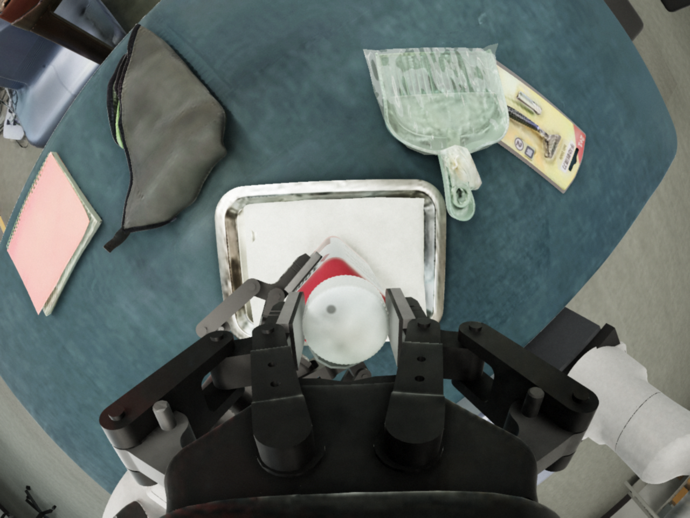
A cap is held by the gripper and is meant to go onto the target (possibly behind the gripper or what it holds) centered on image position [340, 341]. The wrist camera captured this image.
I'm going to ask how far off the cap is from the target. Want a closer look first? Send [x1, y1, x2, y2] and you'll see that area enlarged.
[240, 200, 490, 450]
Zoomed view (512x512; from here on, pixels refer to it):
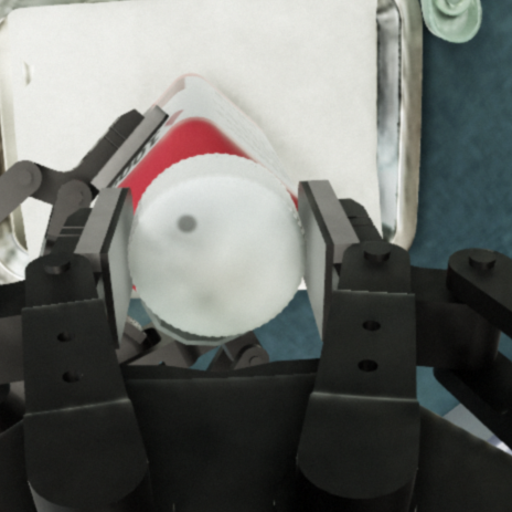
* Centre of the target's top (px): (205, 289)
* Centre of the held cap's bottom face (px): (215, 232)
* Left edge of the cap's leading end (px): (133, 237)
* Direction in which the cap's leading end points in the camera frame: [-0.03, -0.21, 0.98]
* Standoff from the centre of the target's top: 5.5 mm
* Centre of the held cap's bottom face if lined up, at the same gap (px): (205, 299)
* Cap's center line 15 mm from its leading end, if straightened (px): (218, 255)
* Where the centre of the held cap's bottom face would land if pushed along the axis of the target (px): (215, 224)

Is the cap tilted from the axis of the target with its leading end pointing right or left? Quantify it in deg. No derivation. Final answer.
Right, 1°

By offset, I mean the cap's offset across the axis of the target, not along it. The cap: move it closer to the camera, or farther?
Farther

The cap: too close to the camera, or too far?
Too close
